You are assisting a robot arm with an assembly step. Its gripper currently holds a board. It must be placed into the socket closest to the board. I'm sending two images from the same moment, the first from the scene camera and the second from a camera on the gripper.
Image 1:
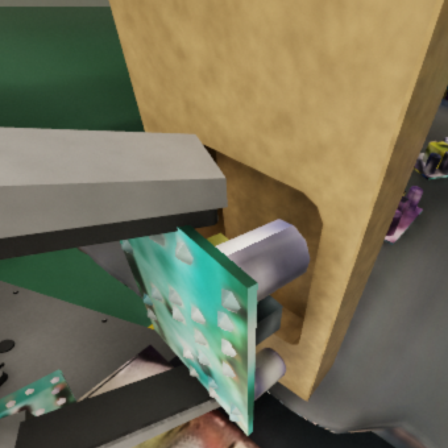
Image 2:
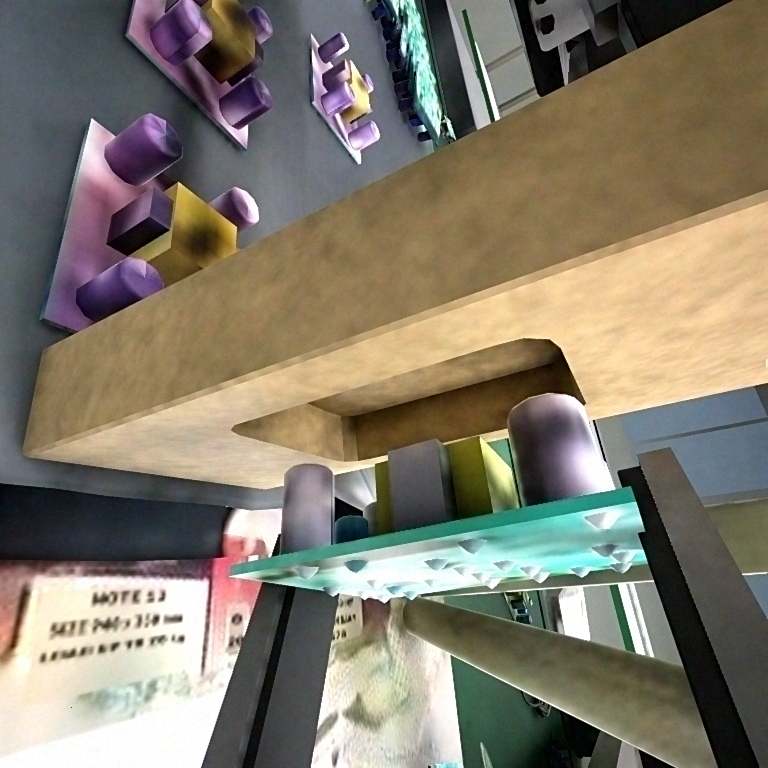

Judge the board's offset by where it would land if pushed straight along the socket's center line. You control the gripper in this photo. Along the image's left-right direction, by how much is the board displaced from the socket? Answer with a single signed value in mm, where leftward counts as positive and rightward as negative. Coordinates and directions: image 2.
-4.3 mm

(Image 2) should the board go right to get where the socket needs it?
no

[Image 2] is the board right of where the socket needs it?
yes

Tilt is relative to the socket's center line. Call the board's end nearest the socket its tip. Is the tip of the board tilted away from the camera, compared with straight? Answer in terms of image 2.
Yes

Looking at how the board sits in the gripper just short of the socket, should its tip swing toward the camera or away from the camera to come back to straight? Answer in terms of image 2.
Its tip should swing 10° toward the camera.

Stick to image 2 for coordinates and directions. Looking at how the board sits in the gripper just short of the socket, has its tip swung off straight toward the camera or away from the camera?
Its tip has swung 10° away from the camera.

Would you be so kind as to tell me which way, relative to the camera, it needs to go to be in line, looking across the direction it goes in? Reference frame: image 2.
Toward the camera

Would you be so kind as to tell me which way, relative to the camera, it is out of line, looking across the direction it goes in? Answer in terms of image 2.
Away from the camera
